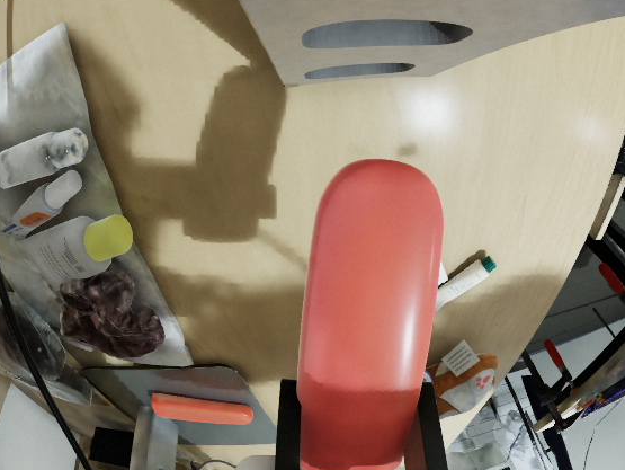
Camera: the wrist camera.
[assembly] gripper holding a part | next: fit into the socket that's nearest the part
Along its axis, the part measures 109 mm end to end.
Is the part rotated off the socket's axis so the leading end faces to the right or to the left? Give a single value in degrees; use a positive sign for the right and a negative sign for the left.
+11
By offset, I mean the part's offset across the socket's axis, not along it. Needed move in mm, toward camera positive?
6 mm
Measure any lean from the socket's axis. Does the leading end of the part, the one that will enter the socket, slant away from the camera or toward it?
away
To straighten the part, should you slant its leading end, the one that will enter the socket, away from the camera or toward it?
toward
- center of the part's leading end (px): (386, 159)
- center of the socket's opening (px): (388, 34)
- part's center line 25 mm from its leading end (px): (376, 252)
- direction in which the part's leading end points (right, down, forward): [0.10, -0.96, -0.28]
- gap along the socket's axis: 32 mm
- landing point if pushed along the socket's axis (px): (373, 42)
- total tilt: 14°
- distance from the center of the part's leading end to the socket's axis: 7 mm
